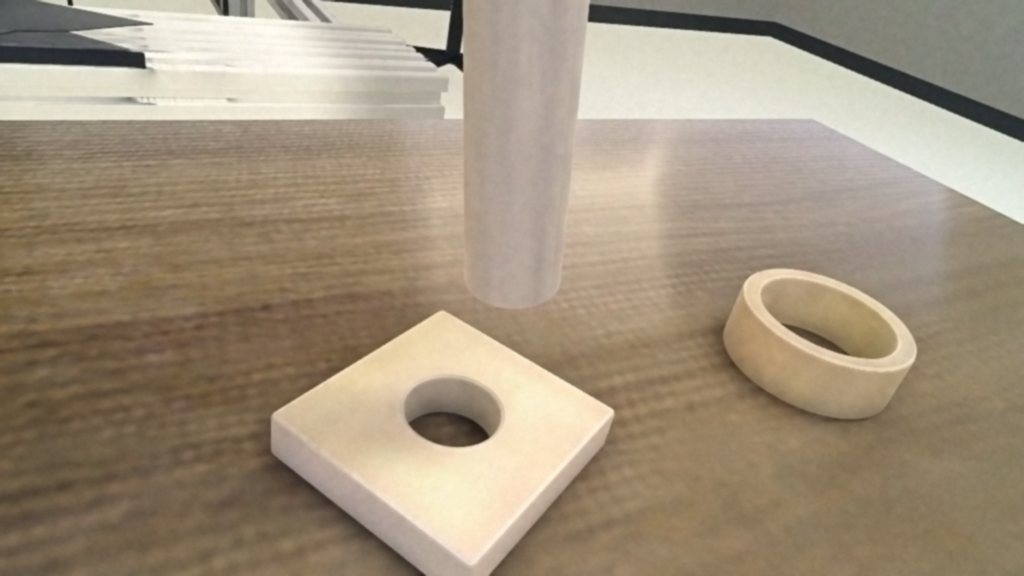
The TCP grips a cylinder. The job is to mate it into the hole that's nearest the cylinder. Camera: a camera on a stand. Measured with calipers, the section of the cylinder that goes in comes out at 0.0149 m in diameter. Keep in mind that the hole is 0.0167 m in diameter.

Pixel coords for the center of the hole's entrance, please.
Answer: (453, 409)

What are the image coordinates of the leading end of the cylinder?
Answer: (512, 279)

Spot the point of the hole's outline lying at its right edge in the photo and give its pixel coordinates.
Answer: (501, 418)

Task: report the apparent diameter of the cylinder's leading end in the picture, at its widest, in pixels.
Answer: 96

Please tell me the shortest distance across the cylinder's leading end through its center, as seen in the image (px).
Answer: 58

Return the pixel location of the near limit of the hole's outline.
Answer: (445, 444)

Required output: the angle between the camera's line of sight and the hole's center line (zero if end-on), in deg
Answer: 47

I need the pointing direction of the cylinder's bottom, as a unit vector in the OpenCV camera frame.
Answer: [-0.04, 0.79, 0.61]

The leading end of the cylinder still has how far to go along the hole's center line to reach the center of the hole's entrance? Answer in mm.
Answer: 29 mm

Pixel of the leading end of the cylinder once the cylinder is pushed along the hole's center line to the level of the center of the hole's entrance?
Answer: (482, 415)

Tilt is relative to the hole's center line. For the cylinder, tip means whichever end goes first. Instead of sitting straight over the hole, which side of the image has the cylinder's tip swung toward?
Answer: Right

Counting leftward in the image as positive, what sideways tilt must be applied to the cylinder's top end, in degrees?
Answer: -7°

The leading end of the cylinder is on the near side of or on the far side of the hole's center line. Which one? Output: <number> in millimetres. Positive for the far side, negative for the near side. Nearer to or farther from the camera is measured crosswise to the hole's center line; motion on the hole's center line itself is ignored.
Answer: 0

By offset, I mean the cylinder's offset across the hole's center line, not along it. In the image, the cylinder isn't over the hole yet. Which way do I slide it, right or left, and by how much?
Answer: Left, 5 mm

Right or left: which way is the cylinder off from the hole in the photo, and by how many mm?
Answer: Right, 5 mm

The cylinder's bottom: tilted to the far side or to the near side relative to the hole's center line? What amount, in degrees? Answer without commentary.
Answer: 6° to the far side

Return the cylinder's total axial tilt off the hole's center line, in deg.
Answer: 9
